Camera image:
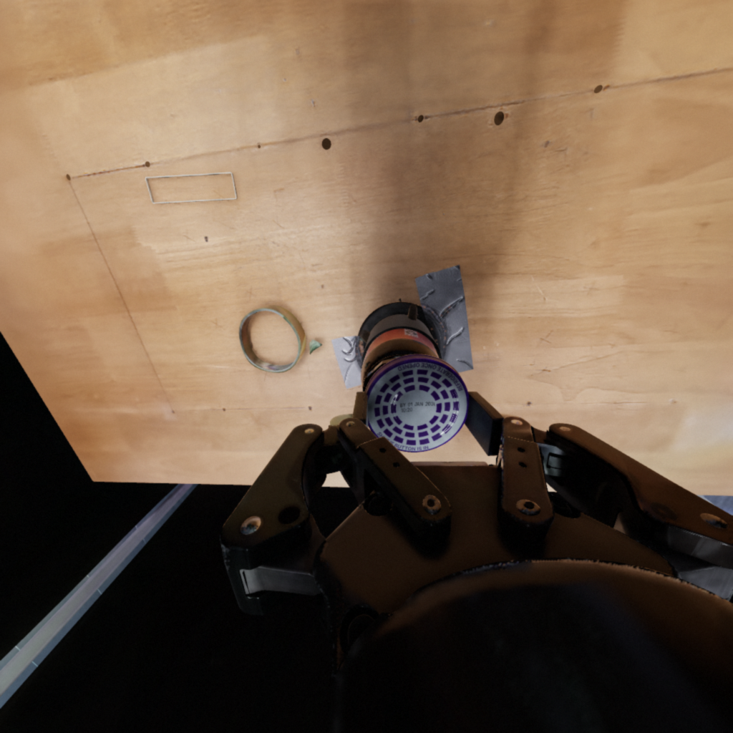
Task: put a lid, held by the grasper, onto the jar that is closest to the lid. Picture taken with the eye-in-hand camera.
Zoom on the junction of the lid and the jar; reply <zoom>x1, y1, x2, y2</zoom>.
<zoom>320, 290, 510, 480</zoom>
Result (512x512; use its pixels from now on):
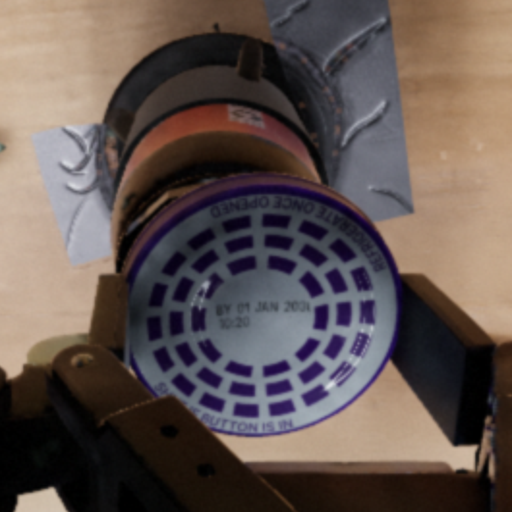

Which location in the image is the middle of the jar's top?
[221, 289]

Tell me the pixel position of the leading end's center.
[254, 304]

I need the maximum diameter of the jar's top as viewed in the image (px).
222 px

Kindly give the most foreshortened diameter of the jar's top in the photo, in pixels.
191 px

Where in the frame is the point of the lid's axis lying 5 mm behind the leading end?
[258, 314]

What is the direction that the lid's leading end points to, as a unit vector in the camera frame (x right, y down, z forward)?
[0.01, -0.33, 0.95]

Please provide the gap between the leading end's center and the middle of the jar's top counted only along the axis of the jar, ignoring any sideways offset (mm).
20.4 mm

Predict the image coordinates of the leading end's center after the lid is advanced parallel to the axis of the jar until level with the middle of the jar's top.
[249, 266]

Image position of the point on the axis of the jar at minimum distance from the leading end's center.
[223, 328]

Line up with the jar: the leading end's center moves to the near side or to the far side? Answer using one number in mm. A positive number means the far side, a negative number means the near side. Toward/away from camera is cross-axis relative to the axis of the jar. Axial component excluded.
6.2

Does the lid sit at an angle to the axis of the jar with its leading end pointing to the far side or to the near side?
far side

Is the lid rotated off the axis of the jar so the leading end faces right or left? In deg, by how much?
left, 6°

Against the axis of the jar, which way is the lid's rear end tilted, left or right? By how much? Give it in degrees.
right, 6°
